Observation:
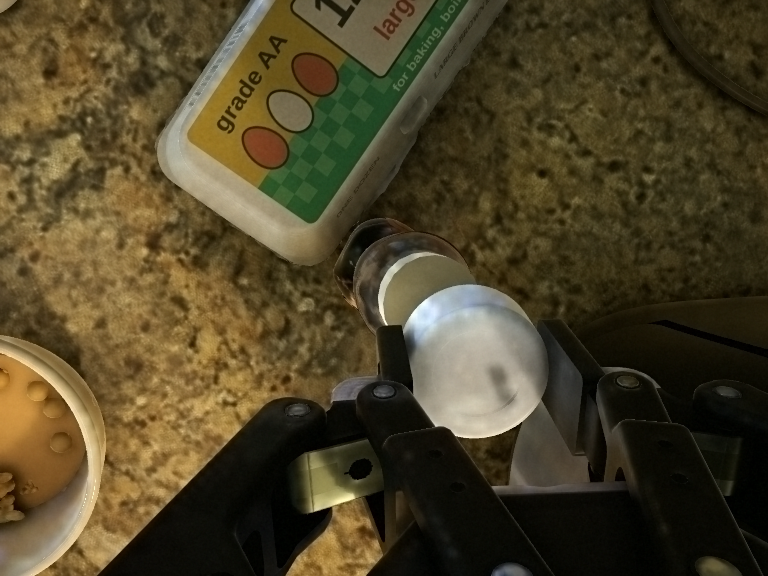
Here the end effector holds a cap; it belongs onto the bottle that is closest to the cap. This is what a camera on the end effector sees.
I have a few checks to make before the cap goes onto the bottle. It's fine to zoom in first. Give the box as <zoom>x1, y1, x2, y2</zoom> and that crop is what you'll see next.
<zoom>330, 160, 620, 450</zoom>
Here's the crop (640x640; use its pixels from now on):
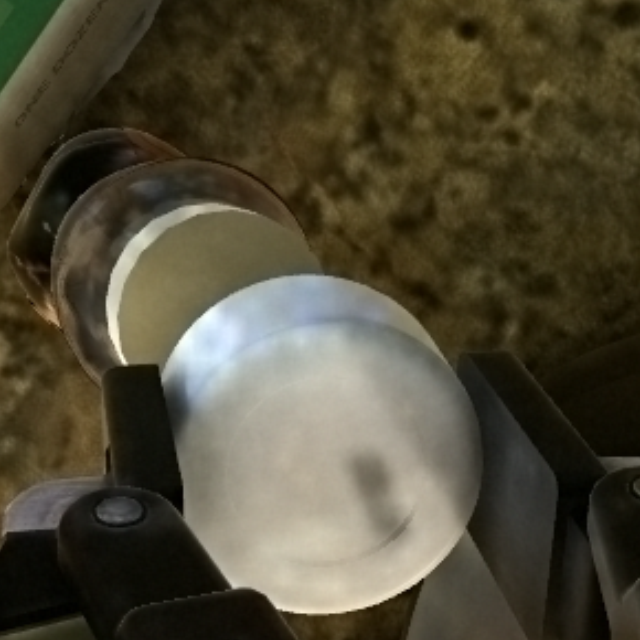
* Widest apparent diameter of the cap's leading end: 301 px
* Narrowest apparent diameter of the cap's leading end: 280 px
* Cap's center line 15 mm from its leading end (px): (321,460)
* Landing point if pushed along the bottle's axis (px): (249,372)
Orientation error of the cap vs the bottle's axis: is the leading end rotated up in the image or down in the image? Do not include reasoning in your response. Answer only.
Up
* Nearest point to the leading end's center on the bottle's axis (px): (274,357)
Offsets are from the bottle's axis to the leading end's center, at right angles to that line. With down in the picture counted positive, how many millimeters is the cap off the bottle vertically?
9 mm
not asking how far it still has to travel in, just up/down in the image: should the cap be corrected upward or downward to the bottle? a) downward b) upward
b
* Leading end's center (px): (302,419)
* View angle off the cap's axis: 21.7°
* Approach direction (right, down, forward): [-0.12, -0.13, 0.99]
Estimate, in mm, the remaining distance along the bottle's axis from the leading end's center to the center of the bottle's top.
Unclear from nearly end-on: probably 29 to 51 mm. A side view would help.
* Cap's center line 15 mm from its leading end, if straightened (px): (333,447)
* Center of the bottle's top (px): (225,320)
